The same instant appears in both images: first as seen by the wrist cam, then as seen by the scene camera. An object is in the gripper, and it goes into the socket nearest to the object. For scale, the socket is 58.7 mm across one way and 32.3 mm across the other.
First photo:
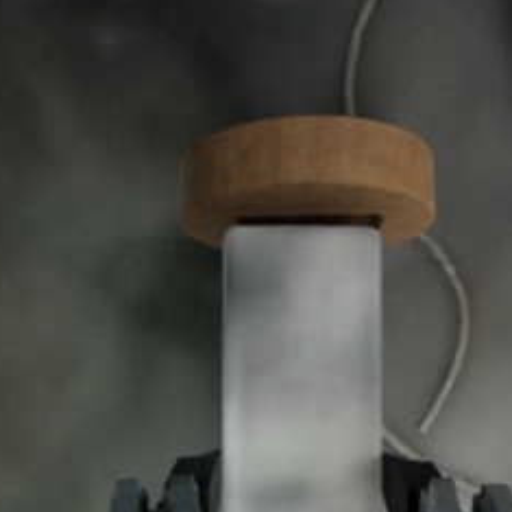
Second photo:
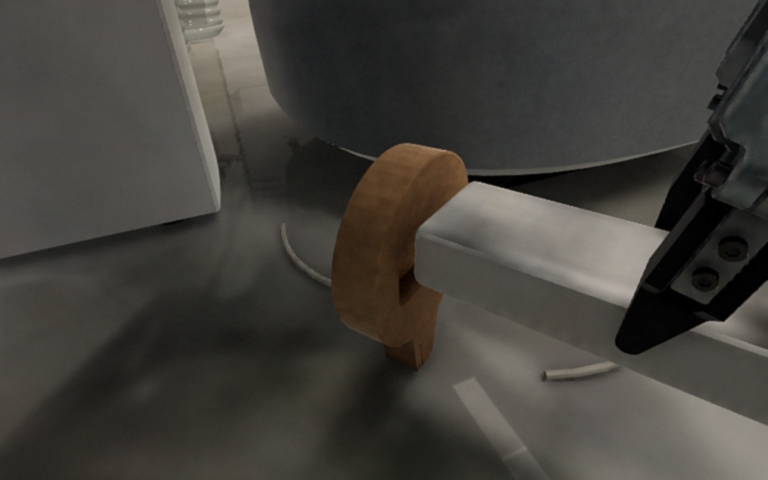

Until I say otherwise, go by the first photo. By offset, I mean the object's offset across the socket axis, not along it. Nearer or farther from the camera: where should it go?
farther
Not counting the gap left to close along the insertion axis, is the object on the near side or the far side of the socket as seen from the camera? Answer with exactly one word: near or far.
near
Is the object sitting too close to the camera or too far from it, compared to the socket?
Too close
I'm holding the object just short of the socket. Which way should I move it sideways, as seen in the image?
Right.
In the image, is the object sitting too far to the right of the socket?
No
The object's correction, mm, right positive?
2.1 mm
